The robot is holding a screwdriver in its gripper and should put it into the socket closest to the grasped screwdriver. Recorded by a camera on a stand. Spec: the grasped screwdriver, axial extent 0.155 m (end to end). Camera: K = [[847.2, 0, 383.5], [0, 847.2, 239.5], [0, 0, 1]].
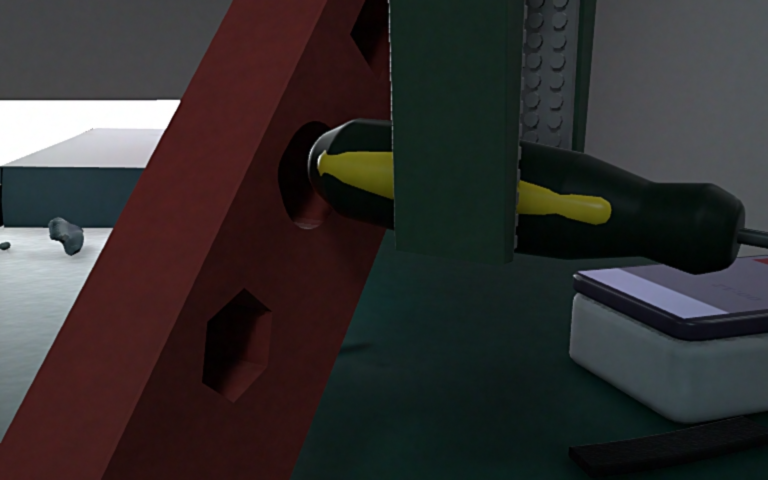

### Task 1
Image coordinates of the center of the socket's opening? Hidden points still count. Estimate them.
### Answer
(313,175)

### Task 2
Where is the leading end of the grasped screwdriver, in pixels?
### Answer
(321,162)

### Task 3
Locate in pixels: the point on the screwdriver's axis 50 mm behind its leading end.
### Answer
(516,196)

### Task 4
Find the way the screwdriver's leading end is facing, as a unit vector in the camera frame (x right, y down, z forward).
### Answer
[-0.83, -0.19, 0.53]

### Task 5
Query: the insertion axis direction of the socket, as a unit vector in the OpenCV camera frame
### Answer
[-0.86, -0.13, 0.49]

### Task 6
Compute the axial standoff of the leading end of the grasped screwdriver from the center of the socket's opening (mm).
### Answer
2 mm

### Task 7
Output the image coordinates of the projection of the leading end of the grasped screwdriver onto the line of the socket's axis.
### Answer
(321,176)

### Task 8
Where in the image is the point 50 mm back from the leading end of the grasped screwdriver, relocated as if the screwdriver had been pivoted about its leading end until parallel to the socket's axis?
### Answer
(523,183)

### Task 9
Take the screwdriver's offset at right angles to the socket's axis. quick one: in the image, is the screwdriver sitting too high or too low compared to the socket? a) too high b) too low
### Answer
a

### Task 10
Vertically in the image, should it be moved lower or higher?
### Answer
Lower

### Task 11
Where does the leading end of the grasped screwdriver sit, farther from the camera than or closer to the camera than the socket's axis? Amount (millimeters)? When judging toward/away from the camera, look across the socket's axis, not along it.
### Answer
Closer, 1 mm

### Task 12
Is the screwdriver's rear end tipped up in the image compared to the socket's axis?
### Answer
No

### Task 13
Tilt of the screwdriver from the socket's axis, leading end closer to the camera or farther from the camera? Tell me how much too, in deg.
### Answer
Farther, 3 degrees
